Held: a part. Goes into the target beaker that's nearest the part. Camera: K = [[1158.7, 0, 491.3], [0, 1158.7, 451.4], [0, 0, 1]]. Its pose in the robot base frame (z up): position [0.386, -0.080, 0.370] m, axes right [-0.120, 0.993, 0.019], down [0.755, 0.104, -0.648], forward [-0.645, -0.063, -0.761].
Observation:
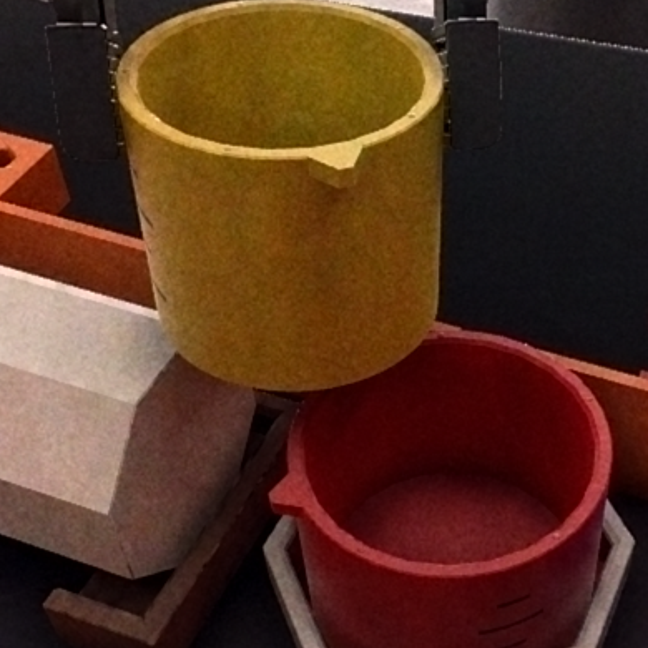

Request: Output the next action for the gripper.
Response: Tilt the part's top 2.7° left and 3.5° toward the camera, pivoting on its bottom. Move the part 24 mm right and 24 mm toward the camera. Then guide it straight in.

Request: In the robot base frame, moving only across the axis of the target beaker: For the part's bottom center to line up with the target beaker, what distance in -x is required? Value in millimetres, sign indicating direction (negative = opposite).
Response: -17

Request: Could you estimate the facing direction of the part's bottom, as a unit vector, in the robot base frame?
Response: [0.07, -0.03, -1.00]

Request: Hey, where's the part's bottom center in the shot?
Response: (300, 299)

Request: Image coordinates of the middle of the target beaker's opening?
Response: (450, 441)

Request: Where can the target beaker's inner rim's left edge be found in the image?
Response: (300, 453)

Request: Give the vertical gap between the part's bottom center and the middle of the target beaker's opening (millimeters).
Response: 14 mm

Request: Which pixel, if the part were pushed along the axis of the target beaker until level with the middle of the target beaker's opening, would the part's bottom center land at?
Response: (308, 355)

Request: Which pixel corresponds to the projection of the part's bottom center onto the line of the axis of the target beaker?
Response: (449, 386)

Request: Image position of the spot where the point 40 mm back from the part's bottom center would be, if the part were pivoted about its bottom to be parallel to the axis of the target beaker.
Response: (271, 97)

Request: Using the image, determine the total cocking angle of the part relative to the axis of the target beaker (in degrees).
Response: 4.4°
